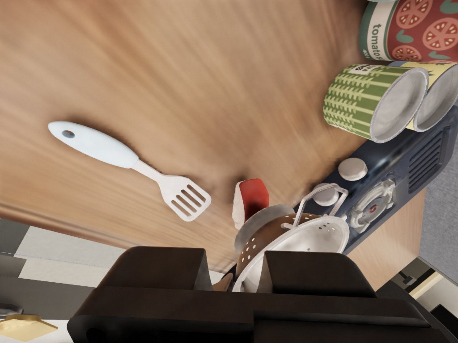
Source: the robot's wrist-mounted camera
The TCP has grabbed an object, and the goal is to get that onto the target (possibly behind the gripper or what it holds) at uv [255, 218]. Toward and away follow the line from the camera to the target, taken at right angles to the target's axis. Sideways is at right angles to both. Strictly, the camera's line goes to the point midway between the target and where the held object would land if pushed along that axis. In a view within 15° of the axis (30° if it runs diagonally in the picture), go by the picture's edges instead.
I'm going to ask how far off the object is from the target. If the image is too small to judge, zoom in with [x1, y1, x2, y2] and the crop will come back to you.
[210, 180, 310, 280]
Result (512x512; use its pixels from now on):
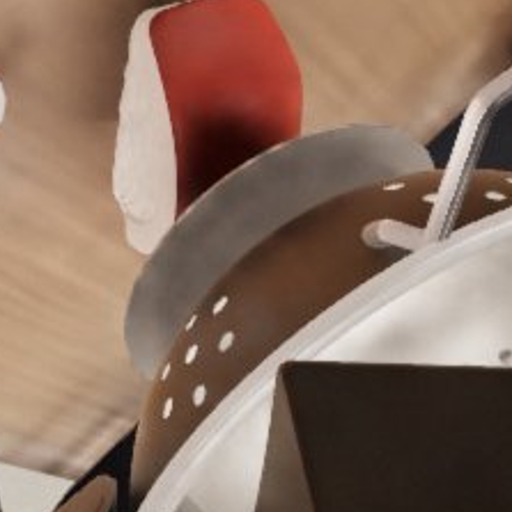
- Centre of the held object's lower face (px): (285, 263)
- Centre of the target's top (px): (233, 196)
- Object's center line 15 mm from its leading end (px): (337, 333)
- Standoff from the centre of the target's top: 20 mm
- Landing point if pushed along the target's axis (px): (227, 184)
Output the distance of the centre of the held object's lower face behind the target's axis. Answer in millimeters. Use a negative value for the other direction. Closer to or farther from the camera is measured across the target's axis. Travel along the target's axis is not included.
-4
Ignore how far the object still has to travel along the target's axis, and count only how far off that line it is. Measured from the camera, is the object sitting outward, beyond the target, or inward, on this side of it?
Inward
